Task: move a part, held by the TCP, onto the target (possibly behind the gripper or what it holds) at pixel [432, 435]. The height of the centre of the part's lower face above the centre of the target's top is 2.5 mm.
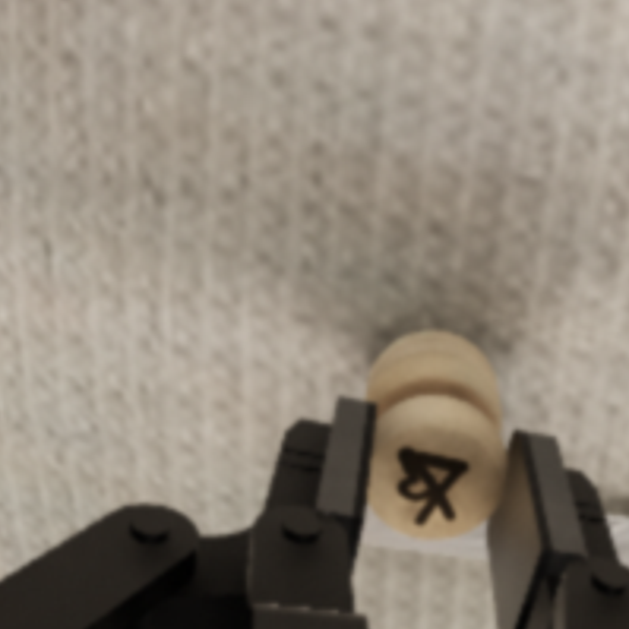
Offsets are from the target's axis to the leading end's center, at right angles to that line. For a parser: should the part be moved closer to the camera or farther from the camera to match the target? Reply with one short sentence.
It should be moved closer to the camera.

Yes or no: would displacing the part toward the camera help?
Yes
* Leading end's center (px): [433, 451]
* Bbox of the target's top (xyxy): [367, 378, 498, 490]
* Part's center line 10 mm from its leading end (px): [433, 482]
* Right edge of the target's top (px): [498, 435]
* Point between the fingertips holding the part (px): [434, 484]
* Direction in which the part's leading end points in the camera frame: [-0.06, -0.45, 0.89]
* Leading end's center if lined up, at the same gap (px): [432, 443]
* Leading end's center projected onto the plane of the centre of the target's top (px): [433, 443]
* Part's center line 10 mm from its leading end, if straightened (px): [433, 483]
